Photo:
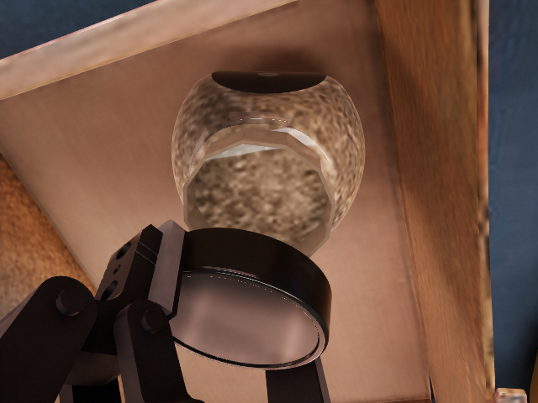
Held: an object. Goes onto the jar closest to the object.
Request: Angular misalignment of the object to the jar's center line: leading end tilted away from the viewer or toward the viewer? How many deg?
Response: toward, 15°

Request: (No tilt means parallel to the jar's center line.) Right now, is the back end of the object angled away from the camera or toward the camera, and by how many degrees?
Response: Away from the camera, 15 degrees

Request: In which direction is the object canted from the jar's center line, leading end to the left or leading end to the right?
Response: right

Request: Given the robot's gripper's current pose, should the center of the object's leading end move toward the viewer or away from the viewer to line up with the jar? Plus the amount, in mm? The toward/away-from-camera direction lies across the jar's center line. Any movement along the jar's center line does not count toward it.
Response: toward, 22.4 mm
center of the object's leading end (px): (242, 286)
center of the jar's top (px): (257, 213)
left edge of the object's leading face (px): (157, 265)
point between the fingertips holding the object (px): (230, 294)
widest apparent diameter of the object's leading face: 178 px
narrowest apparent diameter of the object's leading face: 97 px
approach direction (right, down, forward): [0.08, -0.50, 0.86]
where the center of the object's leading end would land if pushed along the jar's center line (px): (248, 258)
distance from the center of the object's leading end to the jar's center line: 22.4 mm
